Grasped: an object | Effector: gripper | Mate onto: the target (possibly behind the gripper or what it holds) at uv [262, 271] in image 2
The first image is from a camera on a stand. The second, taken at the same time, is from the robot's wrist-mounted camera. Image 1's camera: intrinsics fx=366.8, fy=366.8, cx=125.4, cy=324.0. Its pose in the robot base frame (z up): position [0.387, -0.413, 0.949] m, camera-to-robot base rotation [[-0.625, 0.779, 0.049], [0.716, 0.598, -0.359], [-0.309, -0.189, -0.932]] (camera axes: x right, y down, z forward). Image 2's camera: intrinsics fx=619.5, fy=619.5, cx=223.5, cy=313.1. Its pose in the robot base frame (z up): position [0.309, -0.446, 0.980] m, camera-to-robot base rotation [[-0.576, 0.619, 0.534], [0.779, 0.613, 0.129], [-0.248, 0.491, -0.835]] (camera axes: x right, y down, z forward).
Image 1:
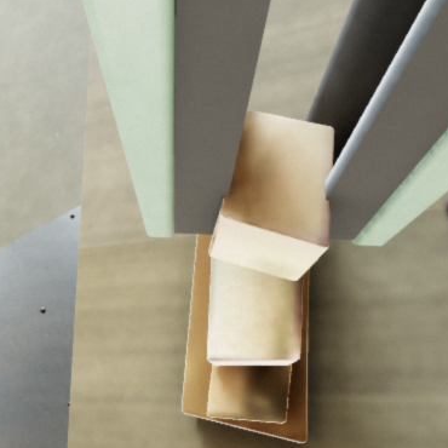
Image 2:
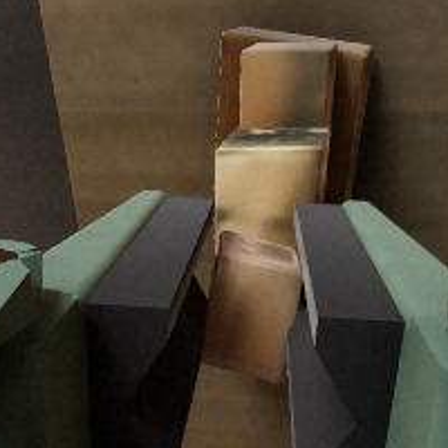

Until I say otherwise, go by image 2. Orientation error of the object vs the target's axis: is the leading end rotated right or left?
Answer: left
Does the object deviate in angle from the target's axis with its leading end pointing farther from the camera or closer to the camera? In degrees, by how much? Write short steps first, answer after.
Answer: Leading end at (252, 292)
10 mm back along its center line: (250, 315)
If it were straight, that would be at (239, 321)
The difference has a component of 9.2 px closer to the camera
At about 5.25 px/mm, that's 9.2 / 5.25 = 1.8 mm
Its back end leans asin(1.8 / 10) = 10° that way, so its leading end points farther from the camera
So: farther, 10°
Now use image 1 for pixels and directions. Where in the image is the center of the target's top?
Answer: (259, 241)
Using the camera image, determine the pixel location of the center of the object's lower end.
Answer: (260, 220)
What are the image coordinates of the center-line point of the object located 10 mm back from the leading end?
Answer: (276, 182)
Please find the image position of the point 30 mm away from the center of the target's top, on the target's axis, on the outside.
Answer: (267, 139)
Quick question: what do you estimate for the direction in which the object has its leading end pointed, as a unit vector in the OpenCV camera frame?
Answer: [0.12, 0.30, 0.95]
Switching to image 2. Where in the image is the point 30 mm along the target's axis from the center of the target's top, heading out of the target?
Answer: (222, 361)
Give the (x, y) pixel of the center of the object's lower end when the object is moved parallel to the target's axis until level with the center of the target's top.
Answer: (262, 271)
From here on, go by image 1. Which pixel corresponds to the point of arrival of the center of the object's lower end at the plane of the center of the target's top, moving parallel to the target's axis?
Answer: (259, 241)
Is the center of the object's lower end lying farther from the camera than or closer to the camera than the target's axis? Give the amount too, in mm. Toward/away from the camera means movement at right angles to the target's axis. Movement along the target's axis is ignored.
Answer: farther, 0.1 mm
